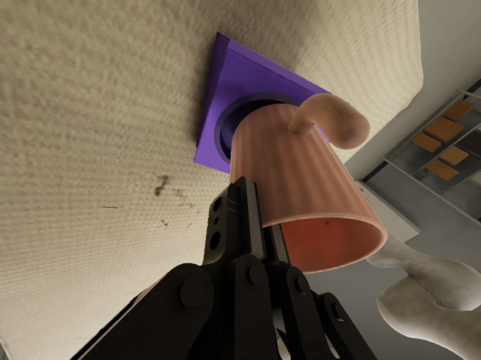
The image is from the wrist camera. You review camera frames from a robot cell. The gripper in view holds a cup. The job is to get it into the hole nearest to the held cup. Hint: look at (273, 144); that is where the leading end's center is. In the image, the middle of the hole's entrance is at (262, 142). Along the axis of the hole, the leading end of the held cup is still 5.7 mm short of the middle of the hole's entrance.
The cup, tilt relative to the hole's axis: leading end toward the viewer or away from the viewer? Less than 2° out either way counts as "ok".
ok
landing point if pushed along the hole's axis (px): (273, 140)
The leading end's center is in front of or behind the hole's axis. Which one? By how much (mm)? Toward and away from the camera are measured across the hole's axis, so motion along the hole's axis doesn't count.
1.4 mm in front
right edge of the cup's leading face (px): (316, 137)
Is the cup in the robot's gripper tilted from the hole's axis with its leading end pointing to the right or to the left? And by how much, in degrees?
4.9° left
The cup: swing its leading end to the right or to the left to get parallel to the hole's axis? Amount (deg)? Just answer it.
4.9° right
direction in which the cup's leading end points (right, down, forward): [-0.02, -0.74, 0.68]
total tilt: 5.0°
